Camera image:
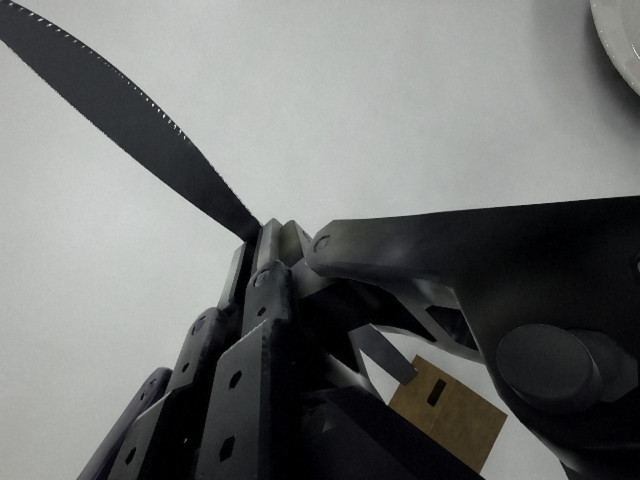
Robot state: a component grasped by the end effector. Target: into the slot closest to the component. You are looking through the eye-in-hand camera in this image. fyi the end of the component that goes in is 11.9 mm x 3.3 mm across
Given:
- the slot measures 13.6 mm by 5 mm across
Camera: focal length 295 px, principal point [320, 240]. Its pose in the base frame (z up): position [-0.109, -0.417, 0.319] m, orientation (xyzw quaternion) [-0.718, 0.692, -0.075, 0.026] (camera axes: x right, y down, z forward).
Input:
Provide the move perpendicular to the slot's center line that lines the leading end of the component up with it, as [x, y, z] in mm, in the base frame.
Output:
[-0.6, -3.5, 6.8]

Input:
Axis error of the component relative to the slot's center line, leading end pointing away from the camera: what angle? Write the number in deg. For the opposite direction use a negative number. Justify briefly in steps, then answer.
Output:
Leading end at [410, 378]
50 mm back along its center line: [350, 322]
If it were straight, that would be at [344, 336]
The difference has a component of 2.3 px away from the camera
At about 1.43 px/mm, that's 2.3 / 1.43 = 1.6 mm
Its tail end leans asin(1.6 / 50) = 2° that way, so its leading end points towards the camera
Answer: -2

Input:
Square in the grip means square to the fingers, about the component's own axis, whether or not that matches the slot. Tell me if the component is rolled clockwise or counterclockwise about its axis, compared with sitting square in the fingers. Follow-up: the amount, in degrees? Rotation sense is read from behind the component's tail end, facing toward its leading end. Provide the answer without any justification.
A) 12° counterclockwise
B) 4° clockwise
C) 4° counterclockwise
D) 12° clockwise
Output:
A

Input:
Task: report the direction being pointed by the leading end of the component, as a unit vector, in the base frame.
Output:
[-0.59, -0.71, -0.40]

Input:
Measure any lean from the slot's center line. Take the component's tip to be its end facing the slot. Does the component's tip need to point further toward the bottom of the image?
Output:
No

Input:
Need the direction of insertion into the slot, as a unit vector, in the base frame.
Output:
[-0.47, -0.76, -0.44]

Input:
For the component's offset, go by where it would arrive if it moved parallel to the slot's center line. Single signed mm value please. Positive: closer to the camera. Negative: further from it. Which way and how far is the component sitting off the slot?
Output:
-7.6

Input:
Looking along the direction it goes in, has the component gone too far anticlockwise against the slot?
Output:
No

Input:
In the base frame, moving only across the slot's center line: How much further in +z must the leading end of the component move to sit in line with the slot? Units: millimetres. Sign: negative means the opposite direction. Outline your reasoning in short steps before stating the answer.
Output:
Move down in the image ≈ -0.8 mm, along [-0.87, 0.50, 0.07]
Move away from the camera ≈ -7.6 mm, along [0.17, 0.41, -0.90]
z: -0.8 × 0.07 + -7.6 × -0.9 = 6.8 mm
Answer: 6.8
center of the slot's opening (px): [436, 392]
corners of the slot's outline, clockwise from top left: [439, 377], [446, 383], [433, 407], [426, 401]
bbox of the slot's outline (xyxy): [426, 377, 446, 407]
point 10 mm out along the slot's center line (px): [425, 385]
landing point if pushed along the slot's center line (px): [424, 386]
